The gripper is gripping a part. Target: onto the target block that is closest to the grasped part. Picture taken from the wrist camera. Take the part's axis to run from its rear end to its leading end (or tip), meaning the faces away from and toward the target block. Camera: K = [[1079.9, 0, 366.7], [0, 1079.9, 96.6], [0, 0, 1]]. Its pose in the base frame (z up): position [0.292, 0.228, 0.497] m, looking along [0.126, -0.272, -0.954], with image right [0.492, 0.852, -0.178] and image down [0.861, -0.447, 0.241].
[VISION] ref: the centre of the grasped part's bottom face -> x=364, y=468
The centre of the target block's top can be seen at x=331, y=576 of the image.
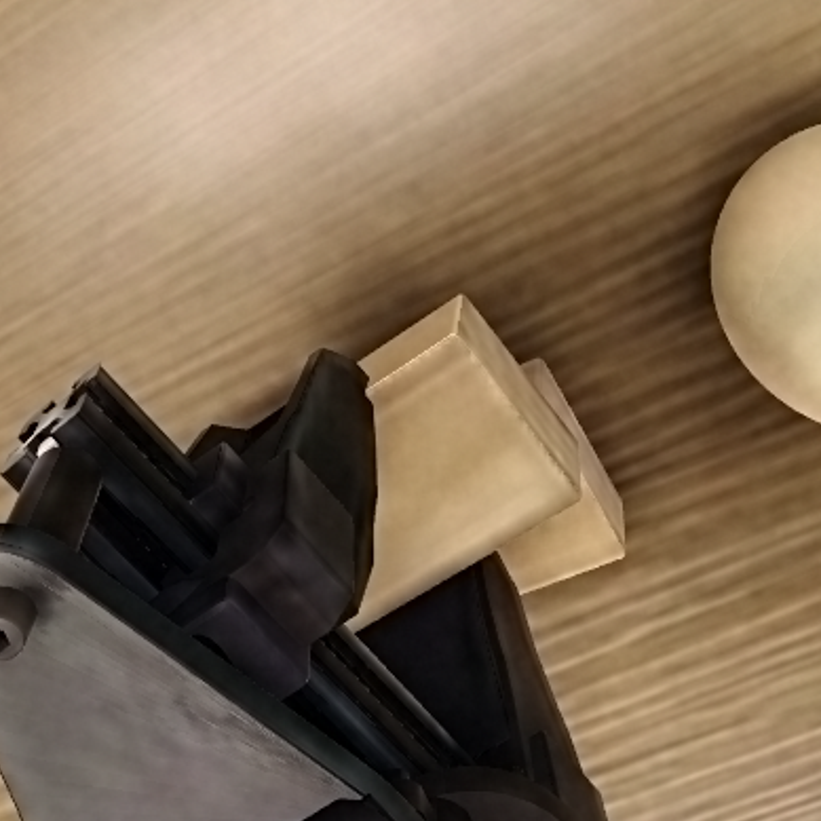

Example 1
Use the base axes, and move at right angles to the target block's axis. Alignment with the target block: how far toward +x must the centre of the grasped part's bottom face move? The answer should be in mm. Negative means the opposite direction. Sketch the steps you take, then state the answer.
Move to the right ≈ 0.1 mm, along [0.71, 0.70, 0.00]
Move further from the camera ≈ 22.8 mm, along [0.70, -0.71, 0.00]
x: 0.1 × 0.71 + 22.8 × 0.7 = 16.0 mm
=> +16.0

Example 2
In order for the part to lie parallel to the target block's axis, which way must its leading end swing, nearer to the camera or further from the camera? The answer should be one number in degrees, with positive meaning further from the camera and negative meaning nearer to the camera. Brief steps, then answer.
Leading end at x=364, y=468
10 mm back along its center line: x=354, y=505
If it were straight, that would be at x=352, y=507
The difference has a component of 2.4 px nearer to the camera
At about 5.86 px/mm, that's 2.4 / 5.86 = 0.4 mm
Its rear end leans asin(0.4 / 10) = 2° that way, so its leading end points further from the camera
=> -2

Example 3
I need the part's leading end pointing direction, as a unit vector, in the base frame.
[0.02, -0.04, -1.00]

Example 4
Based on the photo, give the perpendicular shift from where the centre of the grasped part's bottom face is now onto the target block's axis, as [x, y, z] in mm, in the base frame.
[16.0, -16.2, 0.0]

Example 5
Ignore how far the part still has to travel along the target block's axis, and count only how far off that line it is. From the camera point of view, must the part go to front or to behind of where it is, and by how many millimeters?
To behind, 22.8 mm

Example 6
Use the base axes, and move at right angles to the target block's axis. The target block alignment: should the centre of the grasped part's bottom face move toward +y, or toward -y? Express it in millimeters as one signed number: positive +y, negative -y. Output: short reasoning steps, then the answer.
Move to the right ≈ 0.1 mm, along [0.71, 0.70, 0.00]
Move further from the camera ≈ 22.8 mm, along [0.70, -0.71, 0.00]
y: 0.1 × 0.7 + 22.8 × -0.71 = -16.1 mm
=> -16.1

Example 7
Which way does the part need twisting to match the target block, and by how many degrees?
Clockwise, 8°

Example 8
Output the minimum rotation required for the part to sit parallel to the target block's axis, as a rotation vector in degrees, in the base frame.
[2, 1, 0]
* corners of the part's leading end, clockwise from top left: x=164, y=490, x=462, y=291, x=581, y=444, x=276, y=627
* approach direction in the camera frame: [0.18, -0.24, 0.95]
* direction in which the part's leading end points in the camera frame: [0.15, -0.21, 0.97]
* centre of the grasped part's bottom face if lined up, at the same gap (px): x=328, y=585
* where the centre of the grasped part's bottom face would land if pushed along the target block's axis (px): x=367, y=460
